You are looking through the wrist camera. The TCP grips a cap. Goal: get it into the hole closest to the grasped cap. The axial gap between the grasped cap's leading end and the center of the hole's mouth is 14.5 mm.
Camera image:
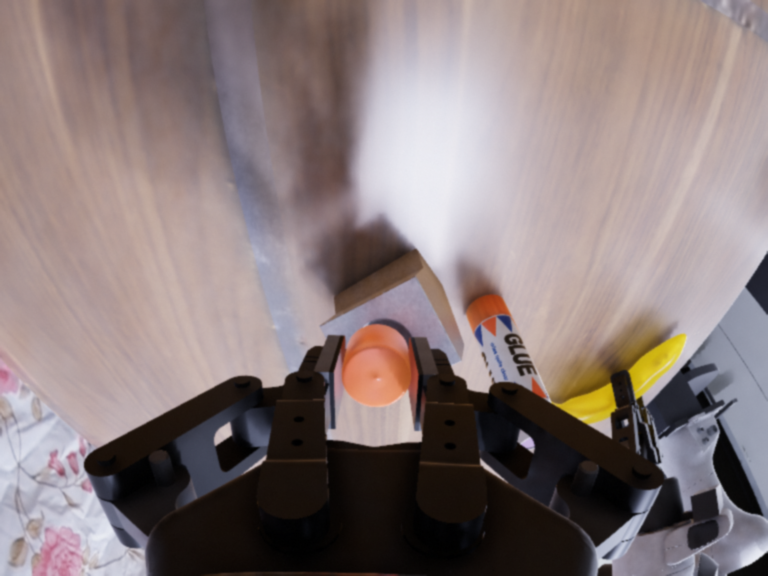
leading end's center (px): (377, 354)
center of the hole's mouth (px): (385, 347)
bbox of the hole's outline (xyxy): [357, 318, 415, 374]
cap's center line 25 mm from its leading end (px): (376, 378)
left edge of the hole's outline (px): (357, 344)
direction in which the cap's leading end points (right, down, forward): [0.00, -0.20, 0.98]
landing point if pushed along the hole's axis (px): (385, 342)
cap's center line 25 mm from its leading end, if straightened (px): (359, 377)
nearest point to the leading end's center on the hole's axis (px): (377, 358)
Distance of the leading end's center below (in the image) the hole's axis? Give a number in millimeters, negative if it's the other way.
-2.1
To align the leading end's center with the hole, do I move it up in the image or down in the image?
down
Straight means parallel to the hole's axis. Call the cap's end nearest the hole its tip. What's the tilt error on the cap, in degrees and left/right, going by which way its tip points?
15° left
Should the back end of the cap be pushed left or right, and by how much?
Left, 15°
